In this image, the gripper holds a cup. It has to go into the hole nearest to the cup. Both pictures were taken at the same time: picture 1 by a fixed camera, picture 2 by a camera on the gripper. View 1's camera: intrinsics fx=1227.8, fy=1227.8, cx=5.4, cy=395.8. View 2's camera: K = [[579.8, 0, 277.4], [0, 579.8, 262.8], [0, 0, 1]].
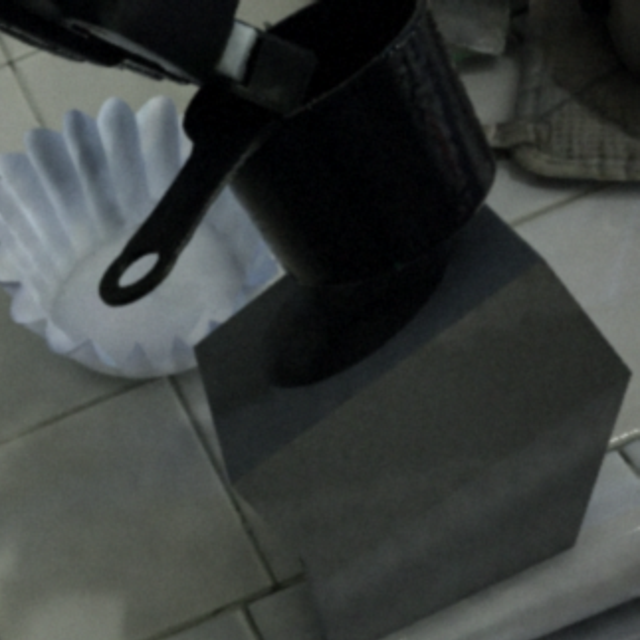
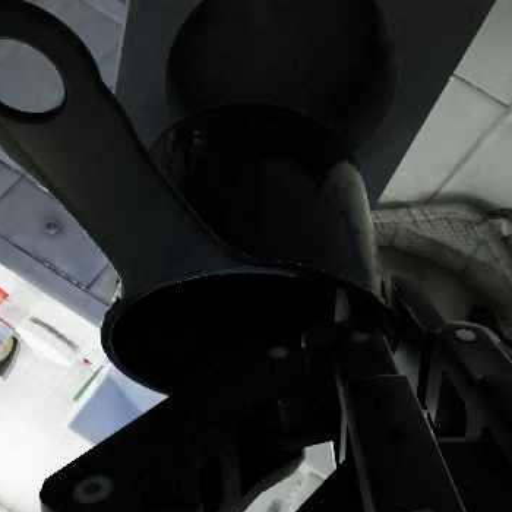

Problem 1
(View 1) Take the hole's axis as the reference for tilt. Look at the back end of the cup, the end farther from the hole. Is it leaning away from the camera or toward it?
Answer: Toward it
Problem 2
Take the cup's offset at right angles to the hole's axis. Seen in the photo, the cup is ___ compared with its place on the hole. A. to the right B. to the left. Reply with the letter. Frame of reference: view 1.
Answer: A
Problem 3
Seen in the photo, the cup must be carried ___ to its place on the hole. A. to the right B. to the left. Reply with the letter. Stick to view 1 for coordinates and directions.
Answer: B
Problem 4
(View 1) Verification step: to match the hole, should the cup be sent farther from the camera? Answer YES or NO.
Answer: YES
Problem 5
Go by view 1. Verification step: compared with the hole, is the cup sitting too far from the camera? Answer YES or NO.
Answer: NO
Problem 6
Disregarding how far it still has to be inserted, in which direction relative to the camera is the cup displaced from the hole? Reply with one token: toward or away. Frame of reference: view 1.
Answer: toward
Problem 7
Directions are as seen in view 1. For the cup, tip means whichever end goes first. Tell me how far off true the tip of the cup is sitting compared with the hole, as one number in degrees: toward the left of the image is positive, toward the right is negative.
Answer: 9°
